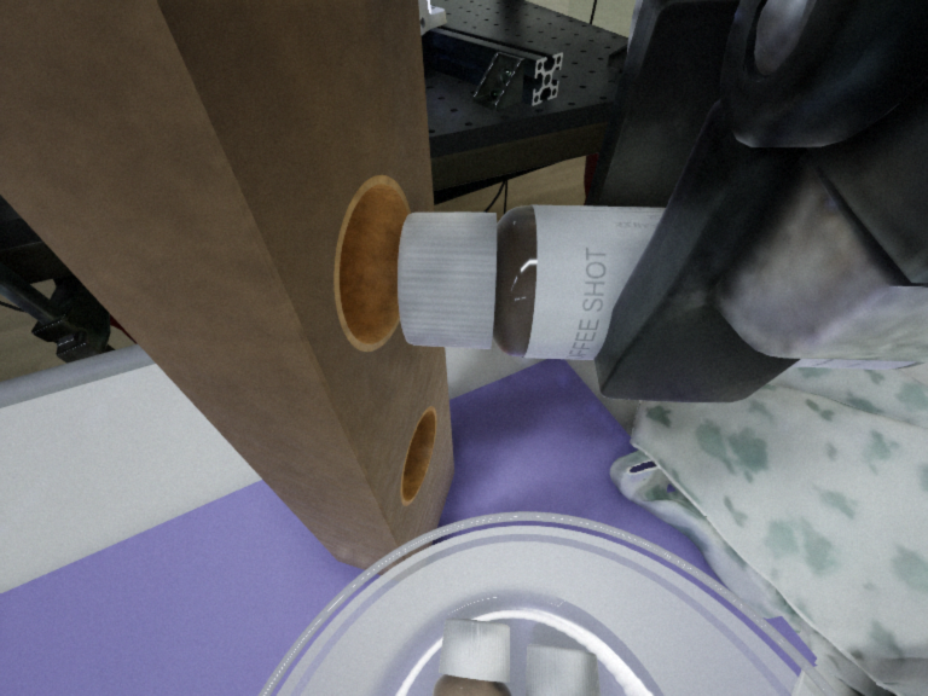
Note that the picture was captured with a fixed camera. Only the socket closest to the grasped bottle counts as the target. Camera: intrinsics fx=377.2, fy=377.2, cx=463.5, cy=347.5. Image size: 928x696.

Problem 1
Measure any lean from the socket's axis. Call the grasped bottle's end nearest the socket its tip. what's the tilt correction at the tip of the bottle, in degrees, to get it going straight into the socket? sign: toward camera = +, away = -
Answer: -11°
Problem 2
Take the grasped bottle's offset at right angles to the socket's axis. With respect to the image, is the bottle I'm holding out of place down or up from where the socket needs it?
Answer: down
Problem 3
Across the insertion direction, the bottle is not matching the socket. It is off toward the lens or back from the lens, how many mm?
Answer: Back from the lens, 1.9 mm.
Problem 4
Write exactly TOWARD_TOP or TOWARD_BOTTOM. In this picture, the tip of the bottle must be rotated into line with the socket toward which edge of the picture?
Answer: TOWARD_TOP
